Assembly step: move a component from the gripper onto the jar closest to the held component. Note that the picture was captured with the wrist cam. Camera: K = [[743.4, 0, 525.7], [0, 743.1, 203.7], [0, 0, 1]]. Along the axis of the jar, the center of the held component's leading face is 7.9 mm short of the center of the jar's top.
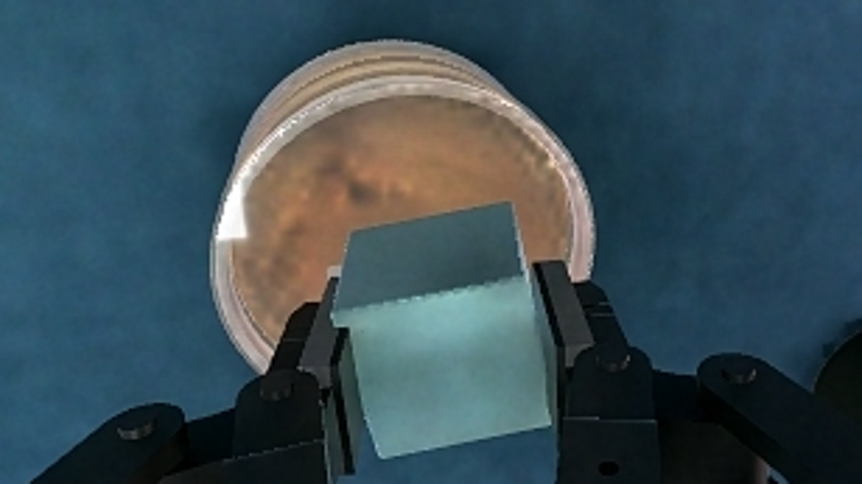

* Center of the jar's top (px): (416, 267)
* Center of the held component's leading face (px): (447, 283)
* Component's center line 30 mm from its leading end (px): (449, 371)
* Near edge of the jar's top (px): (356, 88)
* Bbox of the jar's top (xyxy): [212, 80, 596, 423]
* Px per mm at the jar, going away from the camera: 3.8
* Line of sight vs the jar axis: 29°
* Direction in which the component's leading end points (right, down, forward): [-0.10, -0.45, 0.89]
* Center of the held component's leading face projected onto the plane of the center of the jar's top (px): (442, 267)
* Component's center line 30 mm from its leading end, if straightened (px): (475, 360)
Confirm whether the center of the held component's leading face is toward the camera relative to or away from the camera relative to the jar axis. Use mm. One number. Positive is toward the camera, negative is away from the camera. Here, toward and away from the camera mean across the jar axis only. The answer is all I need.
-2.0
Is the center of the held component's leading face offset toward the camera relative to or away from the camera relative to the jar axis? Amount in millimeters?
Away, 2.0 mm
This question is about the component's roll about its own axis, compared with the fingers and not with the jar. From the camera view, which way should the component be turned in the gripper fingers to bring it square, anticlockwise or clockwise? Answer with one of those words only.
clockwise
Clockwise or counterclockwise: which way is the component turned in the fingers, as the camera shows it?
counterclockwise
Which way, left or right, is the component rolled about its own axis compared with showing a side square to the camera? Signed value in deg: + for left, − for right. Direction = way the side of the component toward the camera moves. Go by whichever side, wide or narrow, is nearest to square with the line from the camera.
12
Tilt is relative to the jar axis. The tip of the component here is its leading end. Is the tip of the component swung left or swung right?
It's swung right.
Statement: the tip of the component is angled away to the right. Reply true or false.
true
